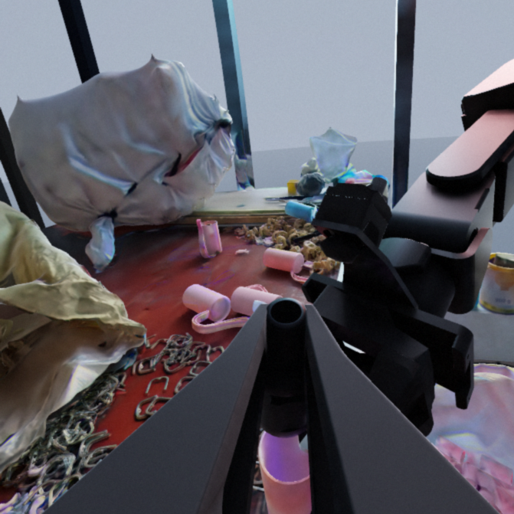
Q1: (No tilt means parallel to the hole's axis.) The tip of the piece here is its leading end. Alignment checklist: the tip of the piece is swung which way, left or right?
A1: left

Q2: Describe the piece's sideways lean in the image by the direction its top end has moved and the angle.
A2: Right, 4°

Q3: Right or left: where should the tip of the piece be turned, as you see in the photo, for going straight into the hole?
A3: right

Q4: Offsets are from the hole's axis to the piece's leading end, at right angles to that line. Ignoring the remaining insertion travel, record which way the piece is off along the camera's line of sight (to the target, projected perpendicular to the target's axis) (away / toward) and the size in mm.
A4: Toward, 1.7 mm

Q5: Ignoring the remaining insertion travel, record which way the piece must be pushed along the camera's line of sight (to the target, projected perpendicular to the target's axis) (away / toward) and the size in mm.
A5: Away, 1.7 mm

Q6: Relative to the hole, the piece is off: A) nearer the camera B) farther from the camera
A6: A

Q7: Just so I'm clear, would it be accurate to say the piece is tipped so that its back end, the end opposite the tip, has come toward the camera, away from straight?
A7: Yes
